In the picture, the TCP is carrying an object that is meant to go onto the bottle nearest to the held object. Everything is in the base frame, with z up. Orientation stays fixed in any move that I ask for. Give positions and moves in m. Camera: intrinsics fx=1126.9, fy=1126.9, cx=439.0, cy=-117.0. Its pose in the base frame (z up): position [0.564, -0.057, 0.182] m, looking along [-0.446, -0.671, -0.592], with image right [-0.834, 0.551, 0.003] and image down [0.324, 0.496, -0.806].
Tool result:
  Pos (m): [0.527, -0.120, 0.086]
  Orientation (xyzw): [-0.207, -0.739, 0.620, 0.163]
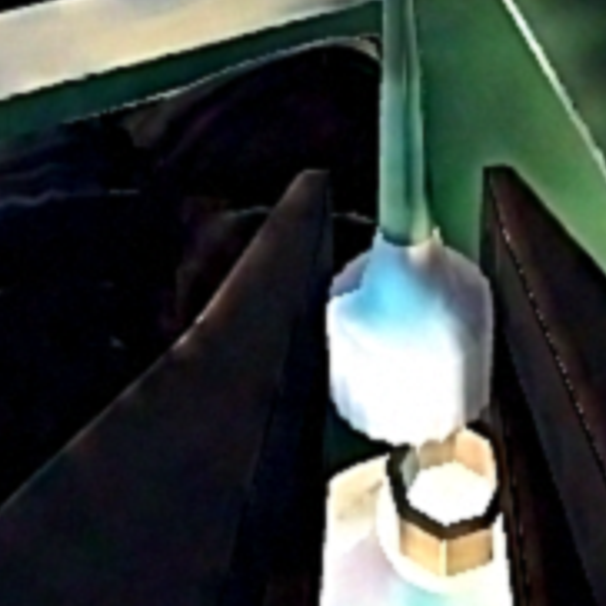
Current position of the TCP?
[0.527, -0.120, 0.086]
